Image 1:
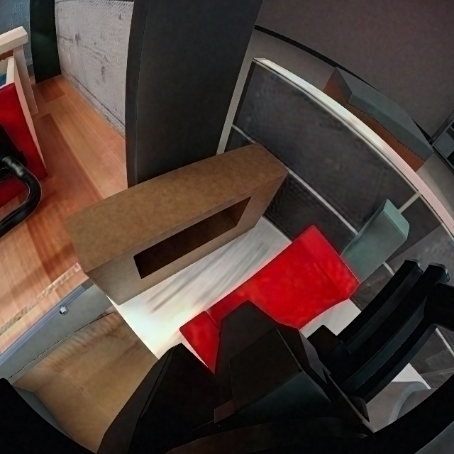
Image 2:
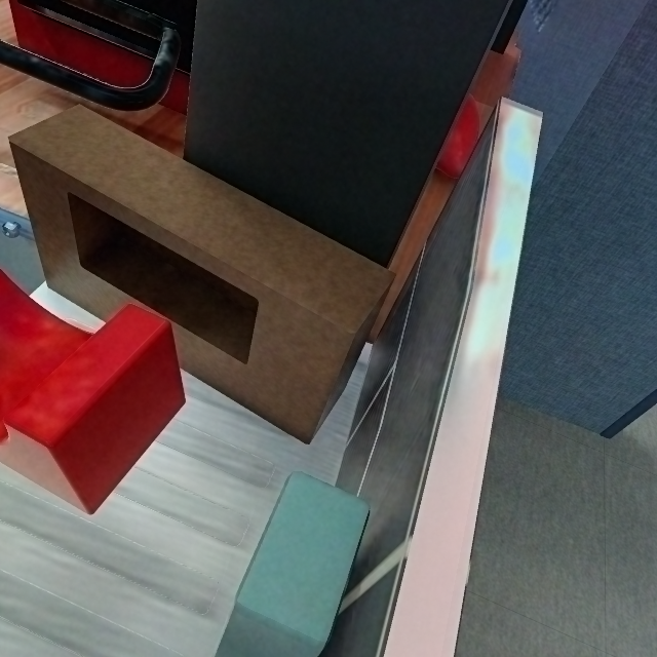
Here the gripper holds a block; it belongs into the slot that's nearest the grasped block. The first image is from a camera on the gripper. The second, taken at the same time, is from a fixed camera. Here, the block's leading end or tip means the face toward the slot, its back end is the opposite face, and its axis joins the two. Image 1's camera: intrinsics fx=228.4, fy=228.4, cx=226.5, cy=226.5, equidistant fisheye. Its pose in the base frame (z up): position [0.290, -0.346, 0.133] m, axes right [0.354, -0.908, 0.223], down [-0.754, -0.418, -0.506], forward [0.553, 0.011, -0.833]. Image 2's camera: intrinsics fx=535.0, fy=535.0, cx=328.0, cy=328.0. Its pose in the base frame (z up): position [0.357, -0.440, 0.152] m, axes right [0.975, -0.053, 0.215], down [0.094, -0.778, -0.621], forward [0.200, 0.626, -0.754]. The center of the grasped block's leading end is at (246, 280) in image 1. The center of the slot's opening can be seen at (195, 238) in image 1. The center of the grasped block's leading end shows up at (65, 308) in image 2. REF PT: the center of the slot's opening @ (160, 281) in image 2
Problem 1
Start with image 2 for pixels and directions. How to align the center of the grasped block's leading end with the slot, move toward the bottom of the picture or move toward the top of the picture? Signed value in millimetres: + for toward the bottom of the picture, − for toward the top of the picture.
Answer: 9.0
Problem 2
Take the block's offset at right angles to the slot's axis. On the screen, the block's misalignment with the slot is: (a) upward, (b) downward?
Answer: (a) upward
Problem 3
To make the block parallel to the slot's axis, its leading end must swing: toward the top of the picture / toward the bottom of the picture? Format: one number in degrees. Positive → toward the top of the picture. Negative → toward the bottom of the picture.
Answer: -2
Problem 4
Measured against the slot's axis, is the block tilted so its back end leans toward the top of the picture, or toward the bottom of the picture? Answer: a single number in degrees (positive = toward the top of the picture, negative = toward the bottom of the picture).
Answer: -2
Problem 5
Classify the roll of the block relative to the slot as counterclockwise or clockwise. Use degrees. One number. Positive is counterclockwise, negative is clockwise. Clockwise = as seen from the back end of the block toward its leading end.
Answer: 7
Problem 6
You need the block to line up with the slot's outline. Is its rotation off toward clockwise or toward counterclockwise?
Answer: It's off toward counterclockwise.
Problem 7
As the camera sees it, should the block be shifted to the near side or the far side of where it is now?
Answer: the far side
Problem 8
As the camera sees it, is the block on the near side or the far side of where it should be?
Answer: the near side
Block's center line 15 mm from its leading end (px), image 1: (270, 310)
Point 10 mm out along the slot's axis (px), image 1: (207, 254)
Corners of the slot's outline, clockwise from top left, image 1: (132, 256), (251, 195), (236, 226), (141, 279)
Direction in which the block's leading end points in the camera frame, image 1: [-0.61, -0.75, 0.25]
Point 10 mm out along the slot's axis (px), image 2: (135, 302)
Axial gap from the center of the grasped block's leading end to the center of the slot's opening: 31.2 mm
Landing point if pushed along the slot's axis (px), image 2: (159, 236)
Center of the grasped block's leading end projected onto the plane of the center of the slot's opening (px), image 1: (200, 218)
